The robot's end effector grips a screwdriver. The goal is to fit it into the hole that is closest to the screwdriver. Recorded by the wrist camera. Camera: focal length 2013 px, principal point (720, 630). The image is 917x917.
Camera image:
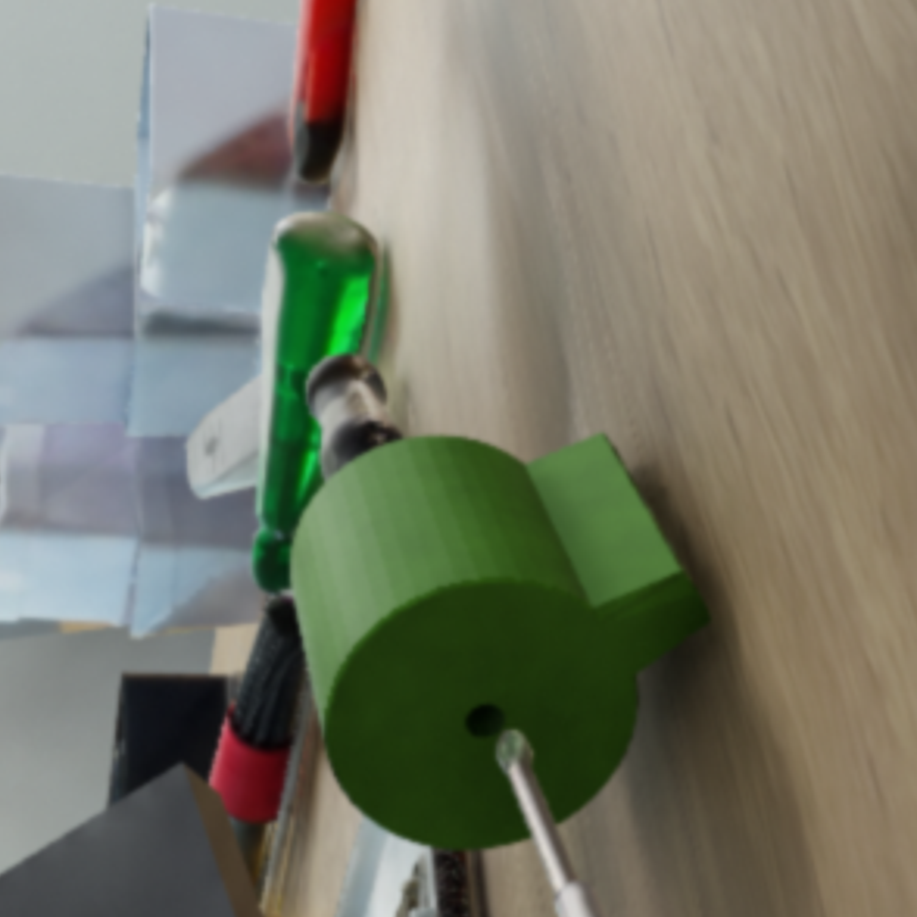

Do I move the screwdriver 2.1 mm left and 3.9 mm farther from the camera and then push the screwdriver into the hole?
Yes. It's already straight, so go ahead.
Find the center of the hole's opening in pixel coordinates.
(485, 721)
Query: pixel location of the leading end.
(509, 740)
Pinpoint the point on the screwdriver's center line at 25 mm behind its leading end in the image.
(555, 857)
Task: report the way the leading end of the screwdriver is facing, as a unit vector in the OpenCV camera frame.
[-0.29, -0.48, 0.83]
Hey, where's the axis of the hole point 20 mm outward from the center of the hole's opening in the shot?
(515, 807)
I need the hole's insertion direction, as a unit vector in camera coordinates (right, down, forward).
[-0.28, -0.48, 0.83]
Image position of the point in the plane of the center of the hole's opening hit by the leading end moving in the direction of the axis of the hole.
(492, 691)
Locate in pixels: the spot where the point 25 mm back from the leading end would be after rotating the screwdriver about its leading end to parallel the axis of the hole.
(551, 856)
